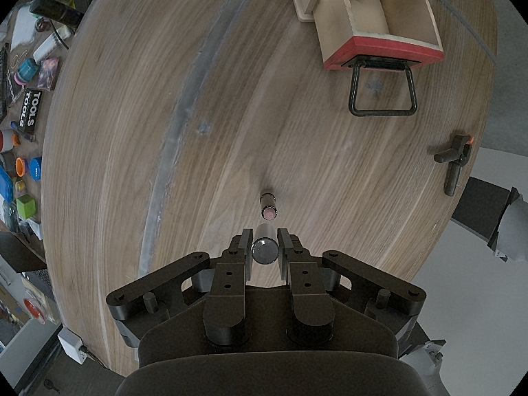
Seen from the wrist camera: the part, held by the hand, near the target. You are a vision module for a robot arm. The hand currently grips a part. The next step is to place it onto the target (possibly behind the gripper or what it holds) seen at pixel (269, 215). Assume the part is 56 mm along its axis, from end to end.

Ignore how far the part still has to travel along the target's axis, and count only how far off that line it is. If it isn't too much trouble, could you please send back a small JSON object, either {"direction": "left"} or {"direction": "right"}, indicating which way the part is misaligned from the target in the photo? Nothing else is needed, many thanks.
{"direction": "left"}
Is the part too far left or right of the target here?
left
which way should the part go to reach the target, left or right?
right
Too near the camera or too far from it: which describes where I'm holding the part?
Too far from it.
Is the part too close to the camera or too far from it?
Too far
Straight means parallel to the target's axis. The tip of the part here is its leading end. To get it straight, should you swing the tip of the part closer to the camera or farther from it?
closer
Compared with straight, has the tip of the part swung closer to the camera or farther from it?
farther
